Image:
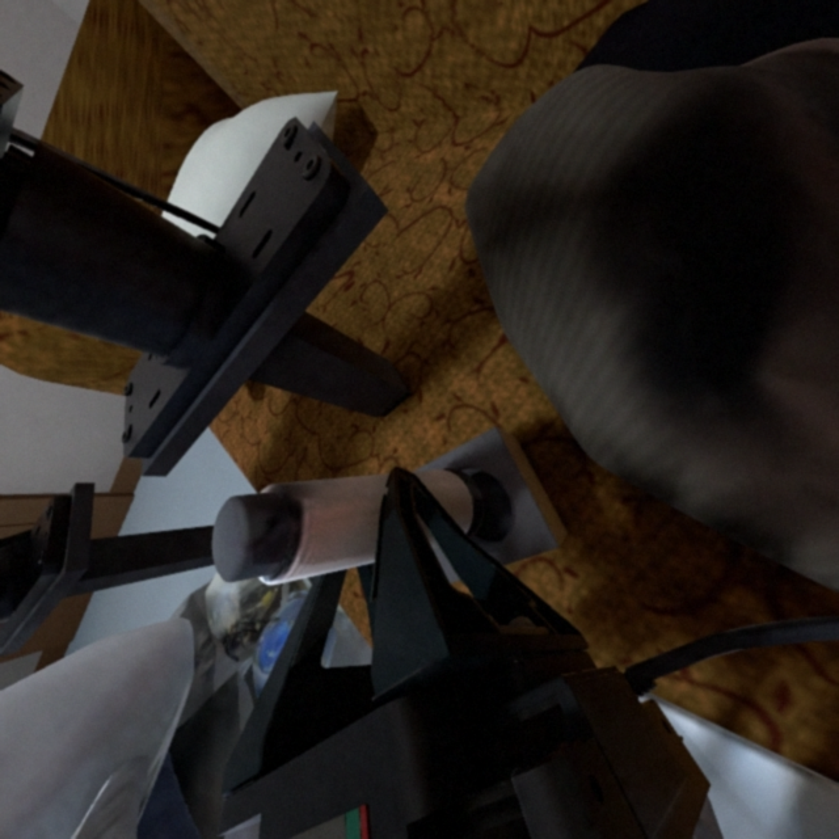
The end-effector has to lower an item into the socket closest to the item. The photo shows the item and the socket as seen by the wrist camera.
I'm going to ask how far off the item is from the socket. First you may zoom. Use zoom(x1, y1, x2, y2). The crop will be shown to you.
zoom(150, 200, 630, 680)
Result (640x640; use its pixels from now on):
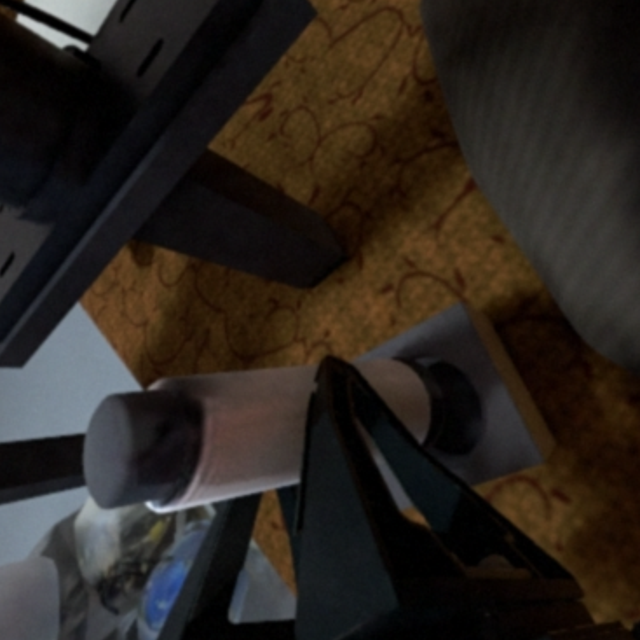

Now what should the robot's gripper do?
Tilt the item's tail end 3.9° towards the camera, pivoting on its leading end. Move the item 5 mm down in the image and 14 mm towards the camera. Then push it straight in.

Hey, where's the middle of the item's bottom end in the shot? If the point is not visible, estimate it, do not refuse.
(398, 406)

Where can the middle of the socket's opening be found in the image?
(428, 411)

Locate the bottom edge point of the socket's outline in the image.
(441, 468)

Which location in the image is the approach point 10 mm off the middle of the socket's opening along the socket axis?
(420, 413)

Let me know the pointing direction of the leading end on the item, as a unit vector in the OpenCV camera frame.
[0.57, 0.16, 0.80]

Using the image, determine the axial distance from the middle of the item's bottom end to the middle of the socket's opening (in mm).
2 mm

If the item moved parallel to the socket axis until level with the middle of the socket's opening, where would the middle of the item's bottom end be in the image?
(400, 406)
